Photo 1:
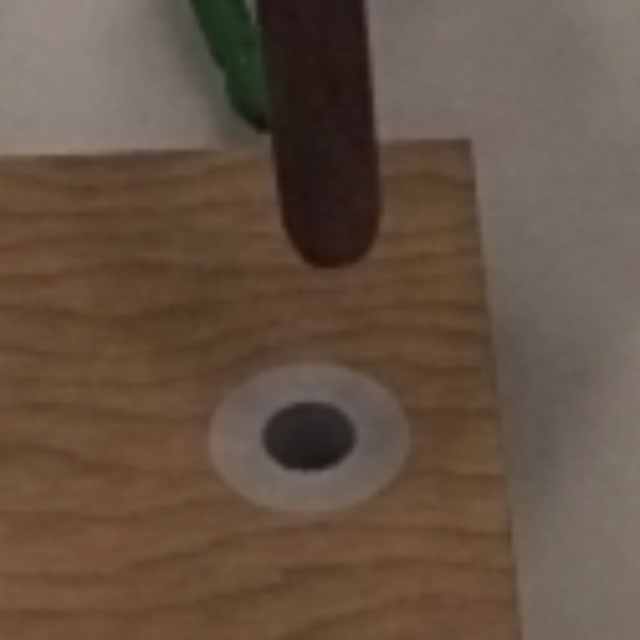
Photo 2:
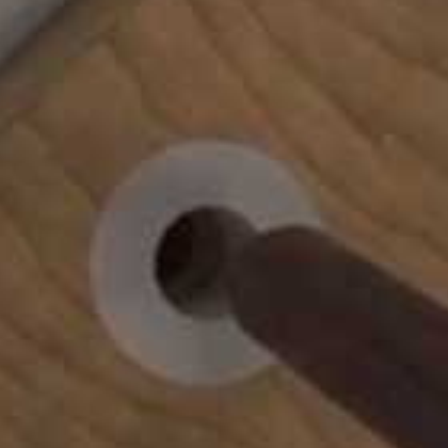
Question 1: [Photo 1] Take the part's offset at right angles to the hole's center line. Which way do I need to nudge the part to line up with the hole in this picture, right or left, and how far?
Left, 4 mm

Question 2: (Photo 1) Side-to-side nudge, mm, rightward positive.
-4 mm

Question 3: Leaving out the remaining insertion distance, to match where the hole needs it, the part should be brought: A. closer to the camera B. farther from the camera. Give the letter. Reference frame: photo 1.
A

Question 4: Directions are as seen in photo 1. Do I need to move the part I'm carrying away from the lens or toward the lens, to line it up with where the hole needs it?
I need to move it toward the lens.

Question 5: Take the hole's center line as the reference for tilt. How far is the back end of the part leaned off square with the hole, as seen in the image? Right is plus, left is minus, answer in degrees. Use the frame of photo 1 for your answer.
-4°

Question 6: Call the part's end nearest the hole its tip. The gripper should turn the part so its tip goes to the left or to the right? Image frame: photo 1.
So the tip goes to the left.

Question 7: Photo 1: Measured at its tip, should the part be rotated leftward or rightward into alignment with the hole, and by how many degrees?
Leftward, 4°

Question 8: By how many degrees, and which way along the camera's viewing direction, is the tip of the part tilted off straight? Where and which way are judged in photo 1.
4° toward the camera

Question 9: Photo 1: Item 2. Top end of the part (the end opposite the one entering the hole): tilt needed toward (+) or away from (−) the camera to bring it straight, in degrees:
4°
